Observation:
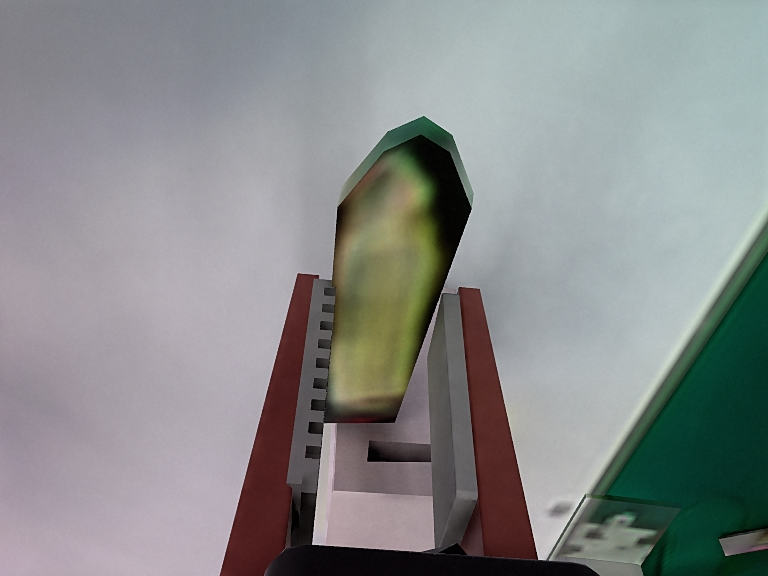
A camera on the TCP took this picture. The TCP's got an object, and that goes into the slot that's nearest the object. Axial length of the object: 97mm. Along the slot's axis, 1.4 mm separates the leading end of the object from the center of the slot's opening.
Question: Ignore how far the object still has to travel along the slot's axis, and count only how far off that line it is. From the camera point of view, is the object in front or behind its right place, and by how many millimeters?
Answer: Behind, 6.9 mm

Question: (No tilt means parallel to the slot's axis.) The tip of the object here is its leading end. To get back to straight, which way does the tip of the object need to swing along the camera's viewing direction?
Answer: Toward the camera

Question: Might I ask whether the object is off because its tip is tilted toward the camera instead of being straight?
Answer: No

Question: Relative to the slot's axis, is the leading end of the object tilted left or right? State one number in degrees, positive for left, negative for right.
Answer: 1.9

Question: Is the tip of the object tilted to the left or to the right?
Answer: The tip is tilted to the left.

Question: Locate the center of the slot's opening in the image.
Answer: x=409, y=453

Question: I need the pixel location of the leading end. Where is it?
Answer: x=359, y=416

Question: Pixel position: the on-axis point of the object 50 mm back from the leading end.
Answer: x=379, y=311

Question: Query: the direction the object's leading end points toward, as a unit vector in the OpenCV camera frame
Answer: [-0.10, 0.55, 0.83]

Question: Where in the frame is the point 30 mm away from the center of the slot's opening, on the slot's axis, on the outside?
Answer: x=428, y=366

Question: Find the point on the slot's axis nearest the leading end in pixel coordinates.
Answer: x=410, y=449

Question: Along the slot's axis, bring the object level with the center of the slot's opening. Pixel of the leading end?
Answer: x=359, y=420
